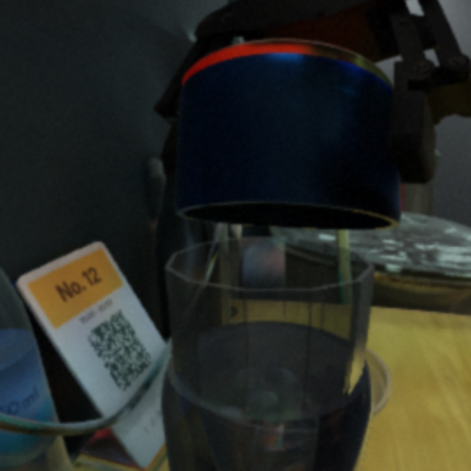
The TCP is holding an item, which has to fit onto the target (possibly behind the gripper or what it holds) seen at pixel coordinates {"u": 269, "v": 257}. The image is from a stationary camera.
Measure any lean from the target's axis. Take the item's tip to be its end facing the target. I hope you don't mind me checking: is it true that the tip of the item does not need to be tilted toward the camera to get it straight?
Yes
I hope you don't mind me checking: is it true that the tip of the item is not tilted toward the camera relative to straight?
No
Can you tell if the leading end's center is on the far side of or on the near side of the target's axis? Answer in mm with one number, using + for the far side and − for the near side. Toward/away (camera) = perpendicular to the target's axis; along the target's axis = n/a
8
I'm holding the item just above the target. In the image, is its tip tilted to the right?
No
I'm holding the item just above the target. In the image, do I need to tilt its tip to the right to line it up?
Yes
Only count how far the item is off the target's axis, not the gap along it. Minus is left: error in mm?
5 mm
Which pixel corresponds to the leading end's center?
(287, 218)
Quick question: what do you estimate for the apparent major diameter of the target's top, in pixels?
206
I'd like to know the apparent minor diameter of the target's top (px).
54
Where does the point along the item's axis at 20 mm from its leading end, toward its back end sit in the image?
(288, 150)
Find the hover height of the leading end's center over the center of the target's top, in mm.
10
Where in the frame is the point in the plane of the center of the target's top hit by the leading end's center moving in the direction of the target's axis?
(287, 251)
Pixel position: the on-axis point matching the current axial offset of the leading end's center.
(269, 222)
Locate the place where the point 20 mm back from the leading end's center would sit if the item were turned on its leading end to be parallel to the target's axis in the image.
(286, 147)
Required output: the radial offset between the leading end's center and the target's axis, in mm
9
